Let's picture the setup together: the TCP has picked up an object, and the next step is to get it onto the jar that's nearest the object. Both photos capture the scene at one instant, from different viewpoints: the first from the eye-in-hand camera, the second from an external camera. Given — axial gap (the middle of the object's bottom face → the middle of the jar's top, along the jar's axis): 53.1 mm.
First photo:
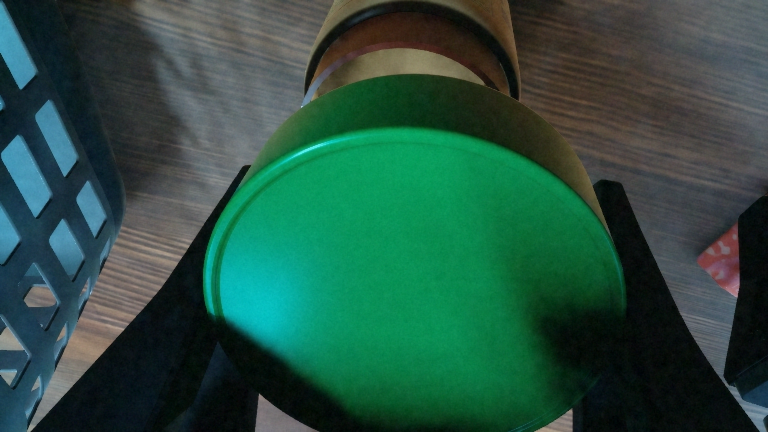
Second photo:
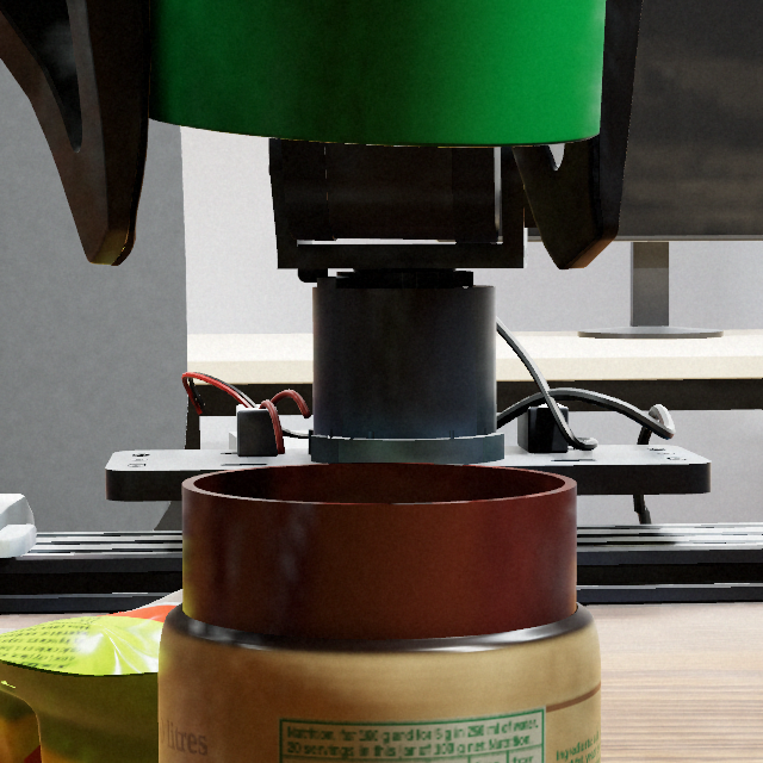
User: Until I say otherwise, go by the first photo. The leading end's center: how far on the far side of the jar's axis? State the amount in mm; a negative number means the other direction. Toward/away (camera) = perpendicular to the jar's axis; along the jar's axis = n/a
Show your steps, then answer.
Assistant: The first photo: leading end at [414, 246], jar at [403, 144]
The second photo: leading end at [367, 119], jar at [380, 481]
Let g be the gap along the axis, d the offset away from the first photo's camera, and s the offset to the right in the first photo
s ≈ 5.0 mm
In the first photo it looks 18.4 mm out along the axis: 0.56 g + 0.83 d - 0.02 s = 18.4
In the second photo it looks 51.3 mm out along the axis: 0.99 g + 0.1 d - 0.03 s = 51.3
Solving: g = 53.4 mm, d = -13.7 mm
Final answer: -13.7

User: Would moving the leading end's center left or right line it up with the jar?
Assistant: left

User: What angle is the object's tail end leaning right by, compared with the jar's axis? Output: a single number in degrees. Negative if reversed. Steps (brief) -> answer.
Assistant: Leading end at [414, 246]
20 mm back along its center line: [406, 319]
If it were straight, that would be at [406, 333]
The difference has a component of 1.9 px left
At about 6.33 px/mm, that's 1.9 / 6.33 = 0.3 mm
Its tail end leans asin(0.3 / 20) = 1° that way, so its leading end points right
Final answer: -1

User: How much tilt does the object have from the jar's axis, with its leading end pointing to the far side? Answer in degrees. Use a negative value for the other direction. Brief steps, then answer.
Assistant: Leading end at [414, 246]
20 mm back along its center line: [406, 319]
If it were straight, that would be at [406, 333]
The difference has a component of 12.7 px to the near side
At about 3.95 px/mm, that's 12.7 / 3.95 = 3.2 mm
Its tail end leans asin(3.2 / 20) = 9° that way, so its leading end points to the far side
Final answer: +9
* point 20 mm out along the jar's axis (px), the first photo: [397, 189]
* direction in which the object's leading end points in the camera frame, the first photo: [0.11, -0.52, 0.85]
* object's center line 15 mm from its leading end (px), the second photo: [372, 12]
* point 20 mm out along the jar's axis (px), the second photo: [379, 347]
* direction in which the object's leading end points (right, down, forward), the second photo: [-0.05, 0.98, 0.21]
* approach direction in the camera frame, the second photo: [0.00, 1.00, 0.06]
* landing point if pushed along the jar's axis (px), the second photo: [369, 491]
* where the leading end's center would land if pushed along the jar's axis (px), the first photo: [427, 103]
